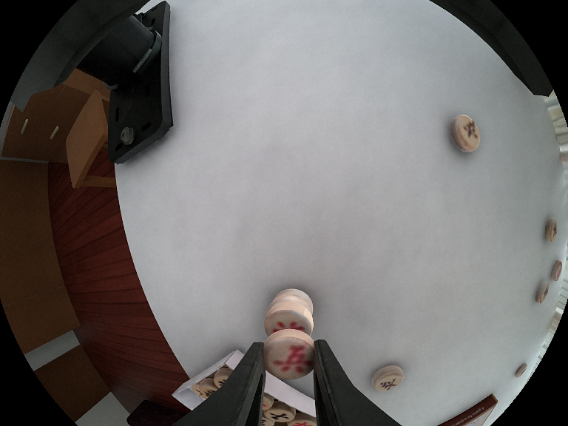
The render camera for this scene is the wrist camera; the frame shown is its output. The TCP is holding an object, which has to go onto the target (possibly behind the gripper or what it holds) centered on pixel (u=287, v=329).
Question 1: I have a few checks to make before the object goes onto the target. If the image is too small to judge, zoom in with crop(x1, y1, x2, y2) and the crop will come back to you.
crop(250, 290, 350, 390)
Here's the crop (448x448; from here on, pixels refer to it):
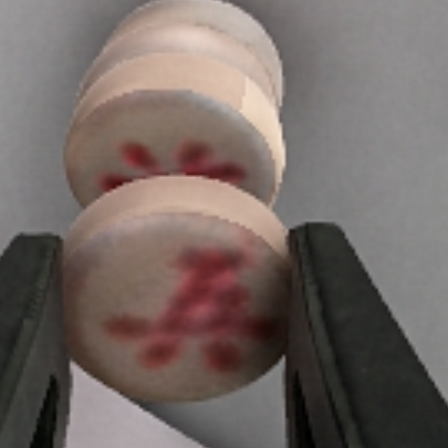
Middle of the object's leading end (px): (177, 270)
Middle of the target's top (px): (169, 178)
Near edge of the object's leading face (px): (196, 171)
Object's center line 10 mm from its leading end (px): (176, 316)
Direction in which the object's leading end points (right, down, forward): [0.04, 0.14, 0.99]
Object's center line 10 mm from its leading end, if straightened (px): (165, 330)
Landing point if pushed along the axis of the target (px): (187, 215)

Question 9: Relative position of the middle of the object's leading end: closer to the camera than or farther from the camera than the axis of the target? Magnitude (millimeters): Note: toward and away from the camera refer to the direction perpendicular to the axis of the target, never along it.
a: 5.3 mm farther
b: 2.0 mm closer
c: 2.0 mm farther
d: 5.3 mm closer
a

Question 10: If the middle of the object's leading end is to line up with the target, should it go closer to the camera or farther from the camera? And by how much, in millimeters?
5.3 mm closer

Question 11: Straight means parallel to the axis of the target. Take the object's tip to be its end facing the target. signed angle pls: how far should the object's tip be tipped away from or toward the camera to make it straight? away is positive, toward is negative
-12°

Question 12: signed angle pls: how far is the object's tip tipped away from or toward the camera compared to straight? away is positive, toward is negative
+12°
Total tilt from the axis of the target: 13°
